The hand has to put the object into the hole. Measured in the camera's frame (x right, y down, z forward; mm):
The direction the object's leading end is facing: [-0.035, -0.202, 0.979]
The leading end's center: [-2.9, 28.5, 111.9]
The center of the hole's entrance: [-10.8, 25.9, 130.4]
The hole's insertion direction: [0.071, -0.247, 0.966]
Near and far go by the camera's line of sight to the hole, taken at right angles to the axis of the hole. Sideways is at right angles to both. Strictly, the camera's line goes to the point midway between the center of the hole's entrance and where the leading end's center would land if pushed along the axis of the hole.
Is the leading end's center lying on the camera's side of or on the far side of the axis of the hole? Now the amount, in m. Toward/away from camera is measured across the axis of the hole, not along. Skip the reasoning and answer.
0.0043 m to the camera's side
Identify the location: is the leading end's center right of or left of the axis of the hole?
right
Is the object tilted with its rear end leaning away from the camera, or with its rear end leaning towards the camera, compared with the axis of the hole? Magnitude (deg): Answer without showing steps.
4° towards
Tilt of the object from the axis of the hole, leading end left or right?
left
